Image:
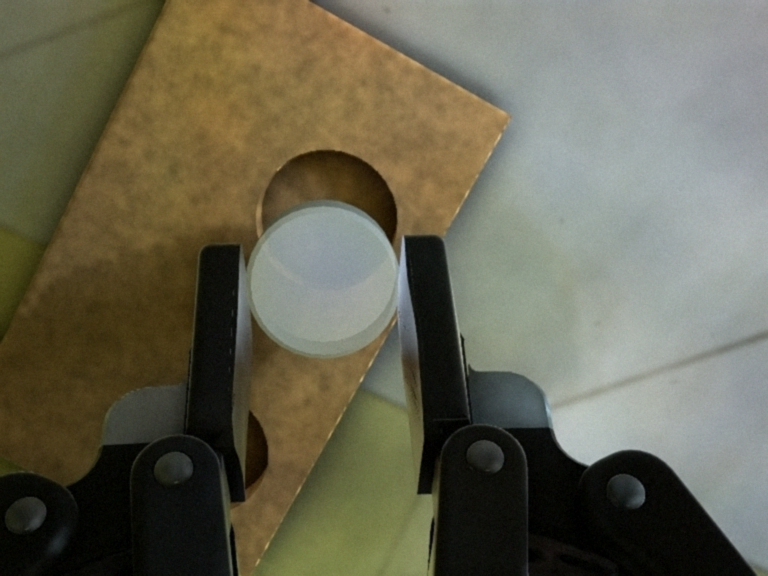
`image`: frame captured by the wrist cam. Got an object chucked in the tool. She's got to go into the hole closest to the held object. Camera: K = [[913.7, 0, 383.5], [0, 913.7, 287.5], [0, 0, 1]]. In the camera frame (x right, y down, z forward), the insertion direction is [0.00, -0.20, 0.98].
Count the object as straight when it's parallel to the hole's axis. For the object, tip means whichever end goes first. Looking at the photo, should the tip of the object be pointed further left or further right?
It should be pointed further right.

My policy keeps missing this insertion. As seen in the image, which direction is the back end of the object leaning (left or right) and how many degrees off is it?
Right, 4 degrees

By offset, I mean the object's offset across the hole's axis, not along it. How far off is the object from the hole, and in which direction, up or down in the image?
8.3 mm down

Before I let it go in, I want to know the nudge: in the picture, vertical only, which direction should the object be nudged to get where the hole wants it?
Up
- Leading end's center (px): (323, 271)
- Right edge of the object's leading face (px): (395, 271)
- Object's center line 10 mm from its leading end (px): (323, 281)
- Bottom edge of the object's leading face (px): (324, 341)
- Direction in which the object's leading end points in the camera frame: [-0.06, -0.19, 0.98]

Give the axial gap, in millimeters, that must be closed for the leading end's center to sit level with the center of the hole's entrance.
Unclear when looking along the axis: roughly 0 to 16 mm. A side view would settle it.
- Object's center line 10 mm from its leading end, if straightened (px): (320, 282)
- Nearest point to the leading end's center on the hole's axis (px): (323, 227)
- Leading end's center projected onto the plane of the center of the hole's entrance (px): (327, 263)
